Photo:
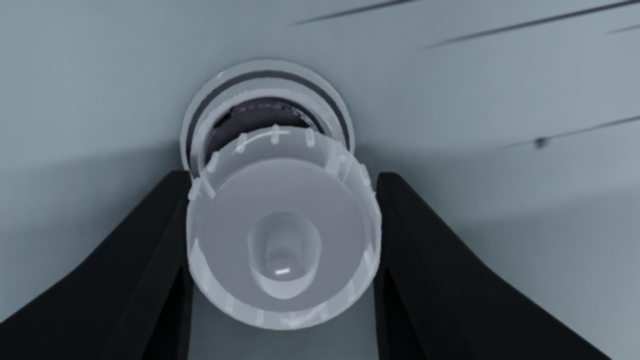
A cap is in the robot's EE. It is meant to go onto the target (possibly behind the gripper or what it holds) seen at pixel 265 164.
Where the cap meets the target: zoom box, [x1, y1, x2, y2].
[130, 50, 440, 360]
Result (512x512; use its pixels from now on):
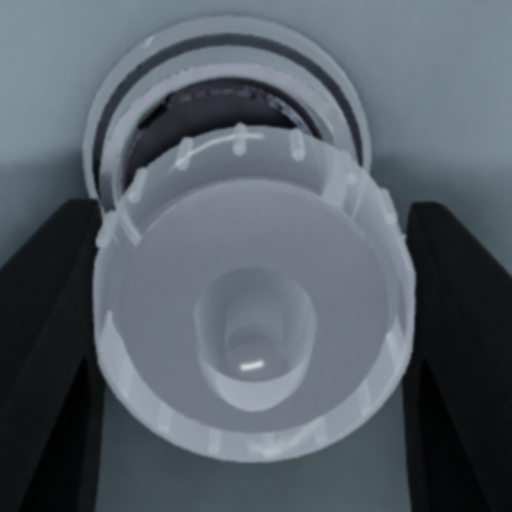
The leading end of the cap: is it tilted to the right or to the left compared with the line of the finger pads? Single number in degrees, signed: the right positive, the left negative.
0
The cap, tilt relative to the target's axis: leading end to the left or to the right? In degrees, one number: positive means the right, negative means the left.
3
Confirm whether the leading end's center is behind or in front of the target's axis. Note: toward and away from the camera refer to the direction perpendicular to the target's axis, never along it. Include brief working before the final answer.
Leading end at (254, 273), target at (223, 188)
Gap along the axis ≈ 3.7 mm
Pushed straight on, it lands at (252, 255)
Its miss has a component of 70.1 px away from the viewer
Scale that way ≈ 8.93 px/mm
Offset = 70.1 / 8.93 = 7.8 mm
=> behind
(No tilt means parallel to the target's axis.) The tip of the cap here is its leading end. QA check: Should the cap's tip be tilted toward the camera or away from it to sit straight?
The tip should be tilted 9° toward the camera.
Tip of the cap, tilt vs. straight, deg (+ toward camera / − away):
-9°
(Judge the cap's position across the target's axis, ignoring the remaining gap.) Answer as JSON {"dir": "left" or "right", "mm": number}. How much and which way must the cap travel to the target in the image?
{"dir": "left", "mm": 2.2}
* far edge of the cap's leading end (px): (266, 415)
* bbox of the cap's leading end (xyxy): [98, 119, 409, 415]
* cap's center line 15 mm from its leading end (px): (254, 334)
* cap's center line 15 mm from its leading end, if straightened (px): (264, 357)
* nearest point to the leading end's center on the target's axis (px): (224, 204)
